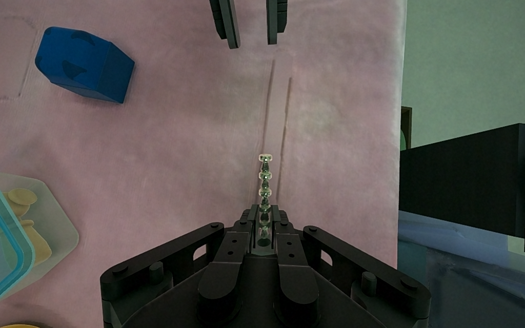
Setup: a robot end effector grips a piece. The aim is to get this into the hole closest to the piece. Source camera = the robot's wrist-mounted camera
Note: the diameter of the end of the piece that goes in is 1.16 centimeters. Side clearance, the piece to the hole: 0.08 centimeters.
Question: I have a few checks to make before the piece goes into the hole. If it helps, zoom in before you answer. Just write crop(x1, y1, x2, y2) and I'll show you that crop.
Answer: crop(210, 170, 310, 270)
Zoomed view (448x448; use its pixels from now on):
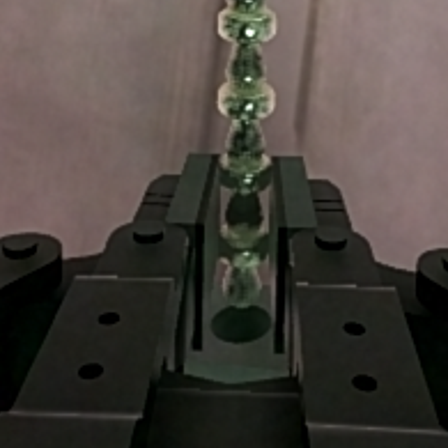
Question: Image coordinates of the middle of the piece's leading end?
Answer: [241, 298]
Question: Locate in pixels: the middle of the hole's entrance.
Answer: [241, 322]
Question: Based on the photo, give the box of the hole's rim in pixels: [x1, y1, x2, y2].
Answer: [210, 303, 272, 343]
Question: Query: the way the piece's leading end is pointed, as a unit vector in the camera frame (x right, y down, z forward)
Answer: [-0.01, 0.98, 0.21]
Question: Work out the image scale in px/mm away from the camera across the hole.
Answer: 3.0
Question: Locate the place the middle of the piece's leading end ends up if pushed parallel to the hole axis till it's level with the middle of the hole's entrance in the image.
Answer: [242, 308]
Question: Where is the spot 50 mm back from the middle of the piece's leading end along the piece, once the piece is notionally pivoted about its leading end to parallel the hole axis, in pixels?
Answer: [223, 77]
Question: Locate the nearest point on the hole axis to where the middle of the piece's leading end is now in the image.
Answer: [240, 313]
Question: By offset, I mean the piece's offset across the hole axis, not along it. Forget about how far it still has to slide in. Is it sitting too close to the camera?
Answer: No
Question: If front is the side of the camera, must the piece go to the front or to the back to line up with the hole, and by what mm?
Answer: To the front, 5.0 mm.
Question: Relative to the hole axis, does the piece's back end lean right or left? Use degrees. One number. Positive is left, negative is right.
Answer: -5
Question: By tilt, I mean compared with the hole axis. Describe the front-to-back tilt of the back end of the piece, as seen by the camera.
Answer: Leaning toward the camera
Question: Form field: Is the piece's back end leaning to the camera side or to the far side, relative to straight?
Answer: The back end leans 4° to the camera side.
